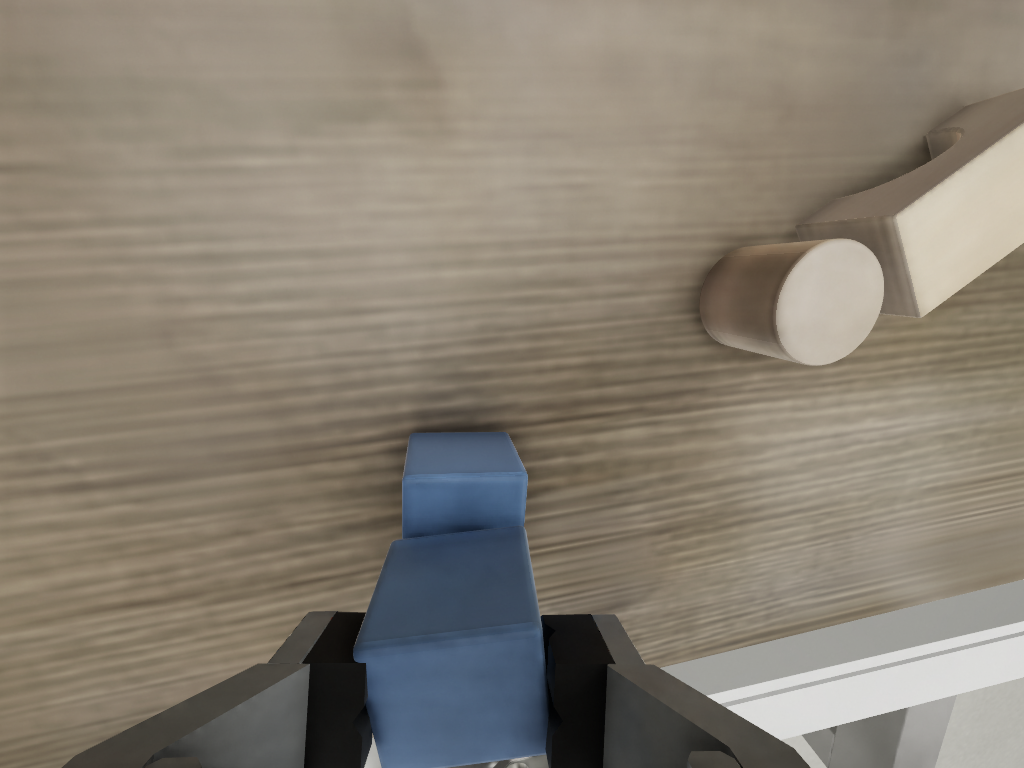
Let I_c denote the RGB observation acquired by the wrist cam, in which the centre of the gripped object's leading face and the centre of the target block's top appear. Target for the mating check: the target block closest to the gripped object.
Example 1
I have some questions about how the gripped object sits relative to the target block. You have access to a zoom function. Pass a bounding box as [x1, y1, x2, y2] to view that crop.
[330, 400, 680, 750]
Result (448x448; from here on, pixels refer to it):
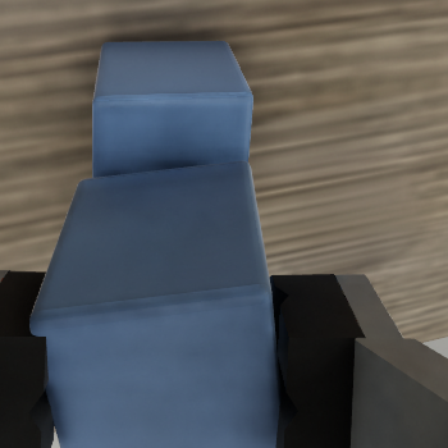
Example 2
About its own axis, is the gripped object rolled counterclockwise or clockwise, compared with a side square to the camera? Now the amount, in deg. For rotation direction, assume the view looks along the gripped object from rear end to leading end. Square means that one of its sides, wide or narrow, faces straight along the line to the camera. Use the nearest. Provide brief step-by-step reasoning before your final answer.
Across its leading end, its midline runs from (90, 244) to (257, 224)
Square to the camera, that would run from (89, 230) to (256, 237)
So it's rolled about 11° counterclockwise
Answer: 11° counterclockwise
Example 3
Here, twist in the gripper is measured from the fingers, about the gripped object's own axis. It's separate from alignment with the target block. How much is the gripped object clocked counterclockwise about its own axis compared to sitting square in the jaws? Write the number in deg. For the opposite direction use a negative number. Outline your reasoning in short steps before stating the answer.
Across its leading end, its midline runs from (90, 244) to (257, 224)
Square in the fingers, that would run from (89, 232) to (257, 235)
So it's rolled about 9° counterclockwise
Answer: 9
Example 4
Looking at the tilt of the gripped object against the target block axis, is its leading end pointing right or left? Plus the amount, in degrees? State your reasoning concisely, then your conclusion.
Leading end at (174, 234)
20 mm back along its center line: (165, 340)
If it were straight, that would be at (183, 337)
The difference has a component of 18.4 px left
At about 7.34 px/mm, that's 18.4 / 7.34 = 2.5 mm
Its rear end leans asin(2.5 / 20) = 7° that way, so its leading end points right
Answer: 7° right
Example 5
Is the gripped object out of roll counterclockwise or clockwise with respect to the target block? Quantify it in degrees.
9° counterclockwise
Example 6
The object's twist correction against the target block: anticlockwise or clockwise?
The twist correction is clockwise.
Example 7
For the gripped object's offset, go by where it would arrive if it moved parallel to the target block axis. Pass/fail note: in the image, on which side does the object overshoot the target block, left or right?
Left
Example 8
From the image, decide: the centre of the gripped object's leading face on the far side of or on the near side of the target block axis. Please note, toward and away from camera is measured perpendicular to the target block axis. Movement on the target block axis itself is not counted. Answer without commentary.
far side
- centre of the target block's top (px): (172, 171)
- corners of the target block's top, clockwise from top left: (90, 99), (255, 94), (245, 234), (92, 247)
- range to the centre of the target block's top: 10.0 cm
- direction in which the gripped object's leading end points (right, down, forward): [-0.05, -0.27, 0.96]
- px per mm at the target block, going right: 5.6
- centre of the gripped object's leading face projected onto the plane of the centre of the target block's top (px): (172, 215)
